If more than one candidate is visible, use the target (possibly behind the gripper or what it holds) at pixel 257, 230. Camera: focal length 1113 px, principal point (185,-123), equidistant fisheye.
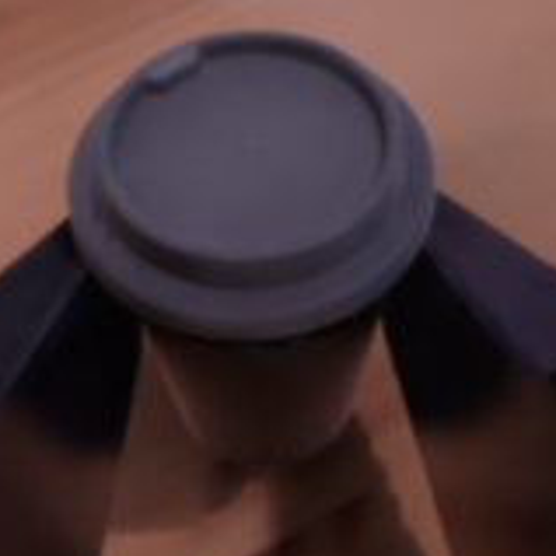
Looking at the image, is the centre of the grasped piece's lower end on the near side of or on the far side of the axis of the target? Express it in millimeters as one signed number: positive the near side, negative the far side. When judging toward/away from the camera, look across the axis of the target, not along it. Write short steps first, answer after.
Leading end at (251,185), target at (257,230)
Gap along the axis ≈ 11.6 mm
Pushed straight on, it lands at (256,252)
Its miss has a component of 22.4 px to the near side
Scale that way ≈ 7.32 px/mm
Offset = 22.4 / 7.32 = 3.1 mm
Final answer: 3.1
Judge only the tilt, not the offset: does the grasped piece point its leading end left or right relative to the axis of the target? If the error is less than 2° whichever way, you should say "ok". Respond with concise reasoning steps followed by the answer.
Leading end at (251,185)
10 mm back along its center line: (246,119)
If it were straight, that would be at (246,118)
The difference has a component of 0.4 px right
At about 10.71 px/mm, that's 0.4 / 10.71 = 0.0 mm
Its rear end leans asin(0.0 / 10) = 0° that way
Final answer: ok
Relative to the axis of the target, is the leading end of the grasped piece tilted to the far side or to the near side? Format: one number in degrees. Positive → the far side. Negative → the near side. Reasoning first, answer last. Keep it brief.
Leading end at (251,185)
10 mm back along its center line: (246,119)
If it were straight, that would be at (246,118)
The difference has a component of 1.1 px to the near side
At about 7.81 px/mm, that's 1.1 / 7.81 = 0.1 mm
Its rear end leans asin(0.1 / 10) = 1° that way, so its leading end points to the far side
Final answer: 1
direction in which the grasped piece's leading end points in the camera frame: [0.08, 0.81, 0.58]
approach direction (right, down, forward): [0.09, 0.82, 0.57]
